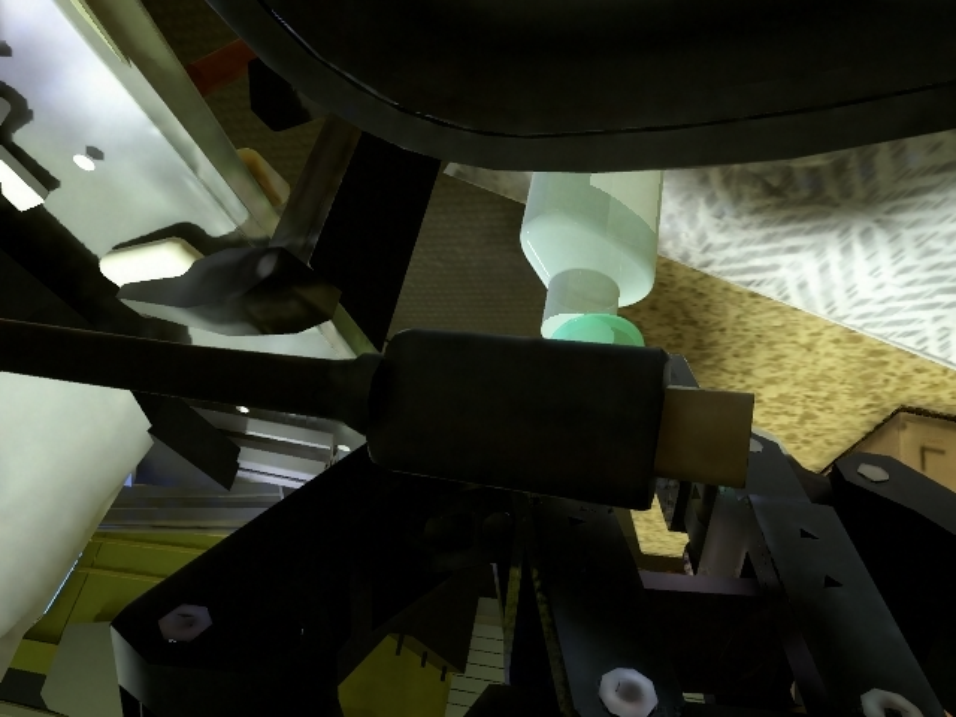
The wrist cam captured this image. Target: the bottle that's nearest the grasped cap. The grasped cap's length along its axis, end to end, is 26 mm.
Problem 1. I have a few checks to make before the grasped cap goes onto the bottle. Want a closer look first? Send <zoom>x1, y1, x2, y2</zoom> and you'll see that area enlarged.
<zoom>490, 190, 700, 400</zoom>
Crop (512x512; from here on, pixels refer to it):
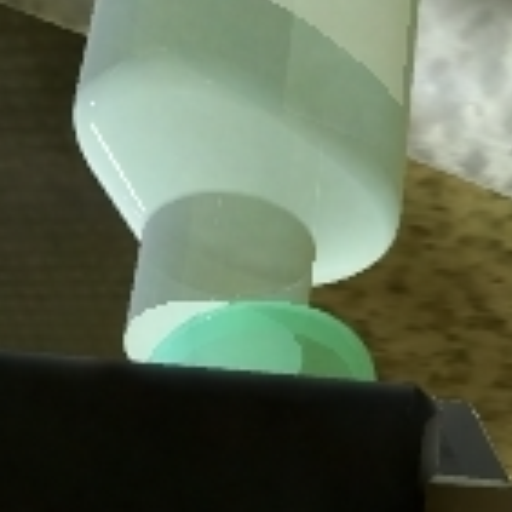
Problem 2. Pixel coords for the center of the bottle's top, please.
(212,351)
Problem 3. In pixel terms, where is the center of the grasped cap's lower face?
(255,388)
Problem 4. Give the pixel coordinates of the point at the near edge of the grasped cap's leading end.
(263,297)
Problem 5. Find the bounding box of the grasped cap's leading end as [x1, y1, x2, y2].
[137, 298, 375, 471]
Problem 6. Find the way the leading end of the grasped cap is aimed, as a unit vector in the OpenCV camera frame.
[0.03, -0.69, 0.73]
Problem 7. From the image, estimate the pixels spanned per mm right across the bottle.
10.2
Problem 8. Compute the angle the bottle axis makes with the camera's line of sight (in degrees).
57
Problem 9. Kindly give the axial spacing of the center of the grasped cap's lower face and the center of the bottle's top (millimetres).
6
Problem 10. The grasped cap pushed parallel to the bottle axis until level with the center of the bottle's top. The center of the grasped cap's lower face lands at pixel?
(261,340)
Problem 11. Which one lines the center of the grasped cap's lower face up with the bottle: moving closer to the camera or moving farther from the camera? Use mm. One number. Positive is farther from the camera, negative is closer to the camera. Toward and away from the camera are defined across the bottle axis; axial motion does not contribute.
3
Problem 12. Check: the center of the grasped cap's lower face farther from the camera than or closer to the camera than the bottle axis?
closer
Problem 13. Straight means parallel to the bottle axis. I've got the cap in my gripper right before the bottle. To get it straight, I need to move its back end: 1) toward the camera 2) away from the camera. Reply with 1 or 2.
2
